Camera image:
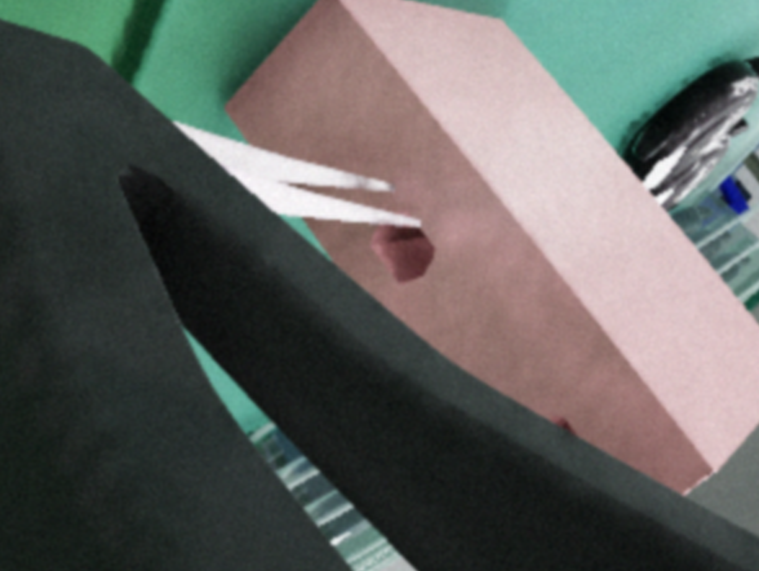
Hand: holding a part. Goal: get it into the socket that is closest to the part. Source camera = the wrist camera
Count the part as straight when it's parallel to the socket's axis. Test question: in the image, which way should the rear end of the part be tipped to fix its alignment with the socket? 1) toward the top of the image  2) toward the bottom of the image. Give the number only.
2
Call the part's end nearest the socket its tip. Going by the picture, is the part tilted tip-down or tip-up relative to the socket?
tip-down
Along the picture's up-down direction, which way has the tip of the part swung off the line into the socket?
Downward
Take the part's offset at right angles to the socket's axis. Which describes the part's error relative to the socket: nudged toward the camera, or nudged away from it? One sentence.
It's nudged toward the camera.
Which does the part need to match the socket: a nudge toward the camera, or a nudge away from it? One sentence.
It needs a nudge away from the camera.
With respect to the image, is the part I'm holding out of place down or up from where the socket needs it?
up
